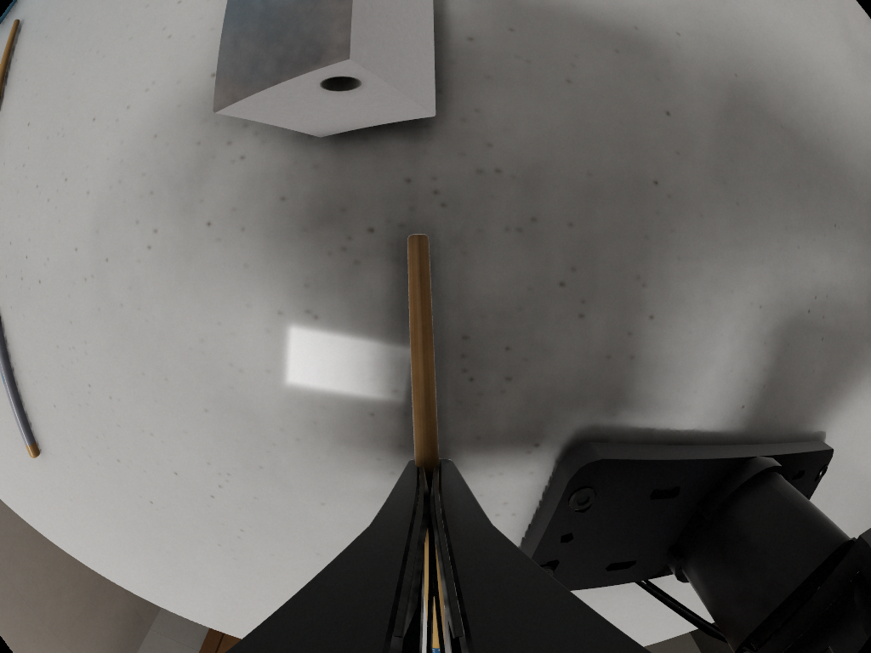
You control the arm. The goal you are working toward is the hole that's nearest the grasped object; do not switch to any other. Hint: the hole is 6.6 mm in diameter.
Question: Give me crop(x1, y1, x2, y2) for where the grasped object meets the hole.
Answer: crop(220, 0, 620, 400)
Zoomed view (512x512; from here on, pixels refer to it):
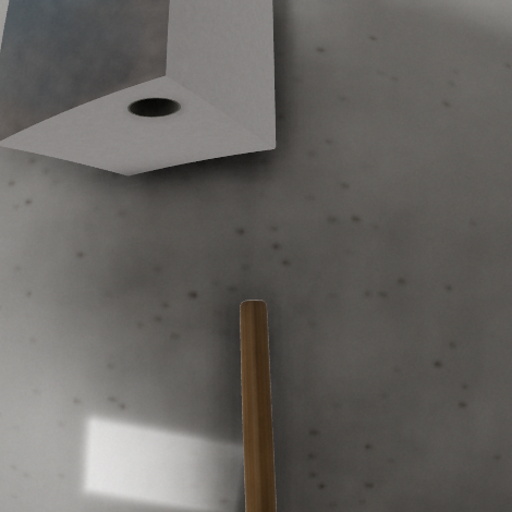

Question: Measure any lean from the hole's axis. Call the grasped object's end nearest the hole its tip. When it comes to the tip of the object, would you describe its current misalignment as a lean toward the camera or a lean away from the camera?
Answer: Toward

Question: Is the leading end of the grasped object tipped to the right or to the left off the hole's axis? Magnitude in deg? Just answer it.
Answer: 1 deg left

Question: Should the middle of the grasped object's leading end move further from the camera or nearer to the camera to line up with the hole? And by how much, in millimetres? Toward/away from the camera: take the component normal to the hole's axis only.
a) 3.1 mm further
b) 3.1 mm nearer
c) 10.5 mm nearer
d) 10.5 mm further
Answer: c

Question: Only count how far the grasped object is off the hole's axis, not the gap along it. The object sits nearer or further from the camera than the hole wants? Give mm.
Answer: Further, 10.5 mm.
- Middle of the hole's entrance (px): (154, 107)
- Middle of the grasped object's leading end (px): (253, 300)
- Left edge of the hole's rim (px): (129, 109)
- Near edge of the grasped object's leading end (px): (254, 300)
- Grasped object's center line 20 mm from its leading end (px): (257, 423)
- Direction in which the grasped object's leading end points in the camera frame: [-0.02, -0.95, -0.30]
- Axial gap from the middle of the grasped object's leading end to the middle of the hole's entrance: 27.5 mm
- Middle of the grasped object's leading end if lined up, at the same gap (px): (155, 305)
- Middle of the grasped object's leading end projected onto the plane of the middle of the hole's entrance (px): (250, 130)
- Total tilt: 2 deg
